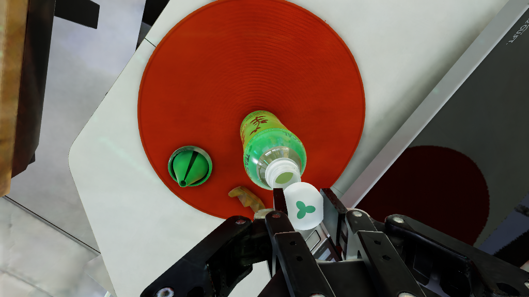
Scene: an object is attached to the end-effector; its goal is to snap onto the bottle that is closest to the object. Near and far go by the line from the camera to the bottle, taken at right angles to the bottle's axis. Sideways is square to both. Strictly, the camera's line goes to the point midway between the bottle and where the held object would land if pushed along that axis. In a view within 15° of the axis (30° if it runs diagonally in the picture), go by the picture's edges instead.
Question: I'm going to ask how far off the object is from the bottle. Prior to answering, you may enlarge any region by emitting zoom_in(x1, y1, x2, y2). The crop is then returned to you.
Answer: zoom_in(250, 170, 350, 270)
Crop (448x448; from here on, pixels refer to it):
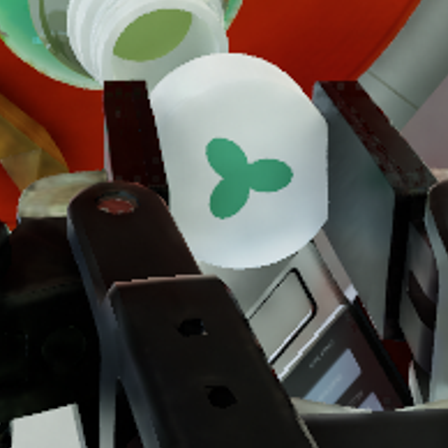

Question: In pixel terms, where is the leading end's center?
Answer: (225, 140)

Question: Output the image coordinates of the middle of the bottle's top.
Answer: (165, 59)

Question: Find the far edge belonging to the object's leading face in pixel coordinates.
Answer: (264, 218)

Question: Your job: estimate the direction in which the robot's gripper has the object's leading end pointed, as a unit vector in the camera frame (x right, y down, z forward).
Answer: [-0.02, -0.11, 0.99]

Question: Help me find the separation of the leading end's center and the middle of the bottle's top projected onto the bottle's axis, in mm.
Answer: 27.8

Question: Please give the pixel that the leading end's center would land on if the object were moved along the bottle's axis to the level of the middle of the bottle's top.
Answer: (185, 65)

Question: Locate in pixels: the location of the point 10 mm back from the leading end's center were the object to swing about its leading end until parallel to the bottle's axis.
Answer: (242, 173)

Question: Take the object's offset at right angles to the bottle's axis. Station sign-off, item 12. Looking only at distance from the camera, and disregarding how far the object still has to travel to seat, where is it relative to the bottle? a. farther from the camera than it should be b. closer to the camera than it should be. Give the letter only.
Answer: a

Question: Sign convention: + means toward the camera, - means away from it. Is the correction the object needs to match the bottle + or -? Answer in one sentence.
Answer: The correction is +.

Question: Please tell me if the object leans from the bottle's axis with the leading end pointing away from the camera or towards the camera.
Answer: Away

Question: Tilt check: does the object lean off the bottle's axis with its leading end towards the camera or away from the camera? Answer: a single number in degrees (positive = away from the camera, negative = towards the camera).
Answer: 13.3
